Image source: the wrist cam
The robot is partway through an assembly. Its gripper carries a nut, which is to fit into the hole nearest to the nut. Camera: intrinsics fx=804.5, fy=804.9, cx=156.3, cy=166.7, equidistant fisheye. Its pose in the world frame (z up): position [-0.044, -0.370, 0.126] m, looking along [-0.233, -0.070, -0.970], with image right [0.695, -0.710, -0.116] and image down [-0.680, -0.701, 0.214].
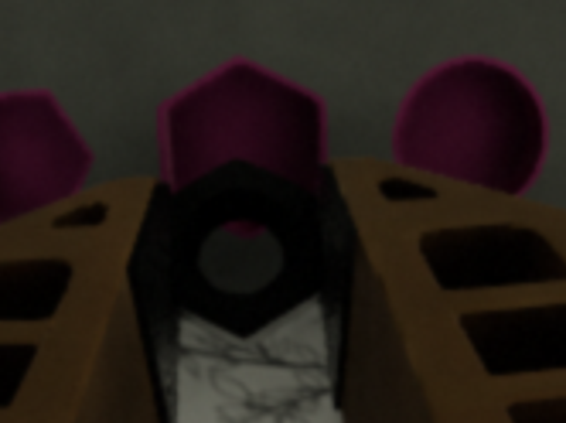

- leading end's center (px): x=241, y=265
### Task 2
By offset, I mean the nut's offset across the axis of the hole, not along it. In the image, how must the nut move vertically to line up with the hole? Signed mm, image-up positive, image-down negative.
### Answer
+10.4 mm
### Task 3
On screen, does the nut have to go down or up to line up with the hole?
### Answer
Up
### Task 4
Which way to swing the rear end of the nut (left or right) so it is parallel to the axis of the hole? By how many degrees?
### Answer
right, 1.3 degrees
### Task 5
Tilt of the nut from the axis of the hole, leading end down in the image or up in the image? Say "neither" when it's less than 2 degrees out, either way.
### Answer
down
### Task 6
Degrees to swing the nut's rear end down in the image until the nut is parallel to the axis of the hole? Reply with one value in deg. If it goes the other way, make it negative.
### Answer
31.4
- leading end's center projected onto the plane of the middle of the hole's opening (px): x=243, y=223
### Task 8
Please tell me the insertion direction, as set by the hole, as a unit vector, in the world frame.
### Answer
[0.00, 0.00, -1.00]
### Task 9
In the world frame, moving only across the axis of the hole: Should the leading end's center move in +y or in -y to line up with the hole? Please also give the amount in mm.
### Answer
+y, 7.5 mm
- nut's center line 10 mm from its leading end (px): x=240, y=245
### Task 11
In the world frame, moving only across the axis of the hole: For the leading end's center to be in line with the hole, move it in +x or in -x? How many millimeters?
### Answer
+x, 7.2 mm
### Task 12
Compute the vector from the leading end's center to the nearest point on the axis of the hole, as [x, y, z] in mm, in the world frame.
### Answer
[7.2, 7.5, 0.0]
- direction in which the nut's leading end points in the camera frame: [0.12, 0.33, 0.94]
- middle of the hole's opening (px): x=243, y=149
